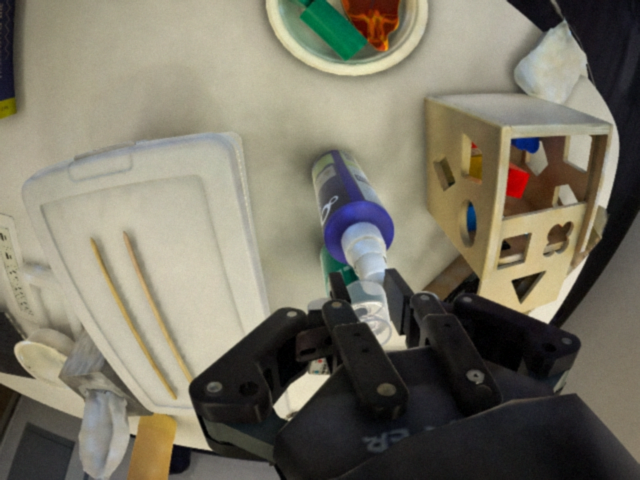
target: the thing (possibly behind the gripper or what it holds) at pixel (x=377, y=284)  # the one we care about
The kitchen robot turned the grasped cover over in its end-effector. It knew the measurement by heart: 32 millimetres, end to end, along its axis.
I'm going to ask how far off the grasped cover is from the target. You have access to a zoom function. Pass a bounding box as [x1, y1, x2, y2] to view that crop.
[310, 260, 410, 360]
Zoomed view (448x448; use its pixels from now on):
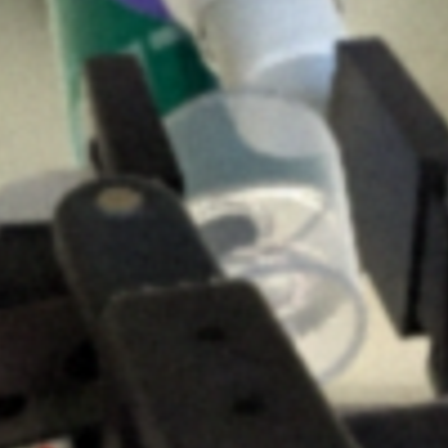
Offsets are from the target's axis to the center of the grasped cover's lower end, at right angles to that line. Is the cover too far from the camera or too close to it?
Too far from the camera, by 1.6 mm.
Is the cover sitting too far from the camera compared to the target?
Yes
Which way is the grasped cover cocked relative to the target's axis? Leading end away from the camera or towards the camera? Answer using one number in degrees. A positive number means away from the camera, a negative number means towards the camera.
11
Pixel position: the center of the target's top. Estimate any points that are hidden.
(303, 108)
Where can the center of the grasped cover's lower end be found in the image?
(236, 176)
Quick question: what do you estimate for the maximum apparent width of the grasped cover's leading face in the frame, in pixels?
209 px
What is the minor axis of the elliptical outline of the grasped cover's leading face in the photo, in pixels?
172 px
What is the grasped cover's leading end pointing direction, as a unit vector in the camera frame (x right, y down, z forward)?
[-0.03, -0.37, 0.93]
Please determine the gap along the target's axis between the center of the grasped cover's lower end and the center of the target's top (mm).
6.2 mm
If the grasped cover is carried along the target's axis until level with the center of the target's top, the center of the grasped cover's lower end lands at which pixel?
(227, 143)
